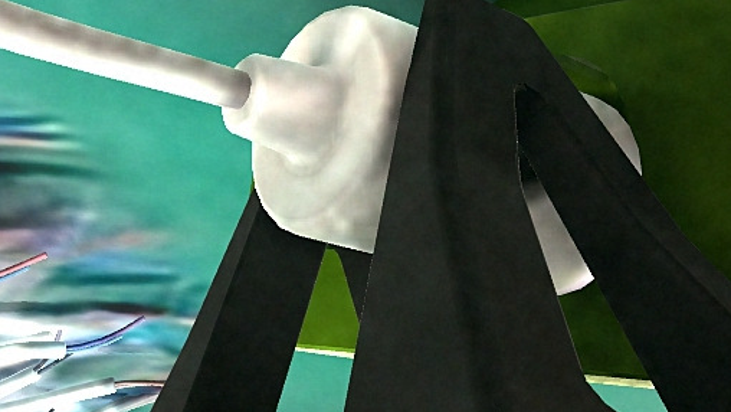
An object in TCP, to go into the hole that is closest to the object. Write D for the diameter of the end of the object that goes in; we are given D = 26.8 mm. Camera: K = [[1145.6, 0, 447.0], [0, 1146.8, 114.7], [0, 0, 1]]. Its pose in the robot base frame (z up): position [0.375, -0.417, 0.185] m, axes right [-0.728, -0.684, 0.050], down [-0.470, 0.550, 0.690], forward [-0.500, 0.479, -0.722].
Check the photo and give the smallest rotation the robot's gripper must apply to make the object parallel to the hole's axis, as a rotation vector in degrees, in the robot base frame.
[1, -3, -3]
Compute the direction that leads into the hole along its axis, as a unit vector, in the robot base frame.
[-0.96, 0.00, -0.29]
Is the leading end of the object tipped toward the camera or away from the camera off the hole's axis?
toward
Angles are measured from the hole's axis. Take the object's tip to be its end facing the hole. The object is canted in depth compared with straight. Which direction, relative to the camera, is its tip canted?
Toward the camera
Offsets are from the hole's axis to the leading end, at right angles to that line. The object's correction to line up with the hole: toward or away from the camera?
Away
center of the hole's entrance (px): x=544, y=151
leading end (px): x=562, y=194
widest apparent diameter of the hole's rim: 200 px
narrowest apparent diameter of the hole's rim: 151 px
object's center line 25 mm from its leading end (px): x=421, y=149
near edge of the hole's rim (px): x=621, y=176
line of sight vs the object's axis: 44°
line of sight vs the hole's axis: 41°
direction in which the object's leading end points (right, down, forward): [0.73, 0.26, 0.63]
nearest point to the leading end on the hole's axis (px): x=535, y=147
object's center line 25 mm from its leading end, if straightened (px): x=432, y=152
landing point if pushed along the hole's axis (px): x=571, y=197
